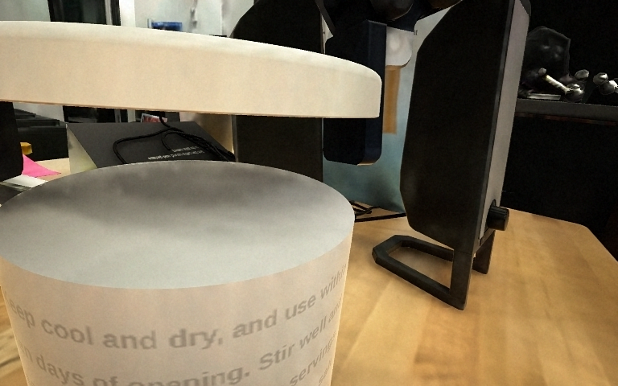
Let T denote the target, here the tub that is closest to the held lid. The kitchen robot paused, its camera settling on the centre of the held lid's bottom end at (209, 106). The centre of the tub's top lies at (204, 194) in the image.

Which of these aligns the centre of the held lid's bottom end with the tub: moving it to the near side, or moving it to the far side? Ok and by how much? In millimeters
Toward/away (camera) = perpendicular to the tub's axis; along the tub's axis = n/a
4.9 mm to the near side

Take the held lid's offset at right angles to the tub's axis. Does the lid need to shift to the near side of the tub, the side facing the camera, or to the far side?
near

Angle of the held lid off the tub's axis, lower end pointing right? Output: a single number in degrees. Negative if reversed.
+1

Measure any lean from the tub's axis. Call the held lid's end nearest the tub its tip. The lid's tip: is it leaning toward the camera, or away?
toward

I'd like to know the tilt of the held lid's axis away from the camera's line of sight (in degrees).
89

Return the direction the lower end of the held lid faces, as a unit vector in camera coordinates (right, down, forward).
[-0.06, 0.96, 0.28]

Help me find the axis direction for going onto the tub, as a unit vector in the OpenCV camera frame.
[-0.10, 0.94, 0.31]

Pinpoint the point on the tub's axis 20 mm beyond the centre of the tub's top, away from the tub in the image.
(203, 110)

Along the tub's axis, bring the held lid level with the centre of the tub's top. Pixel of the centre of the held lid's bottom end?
(209, 188)
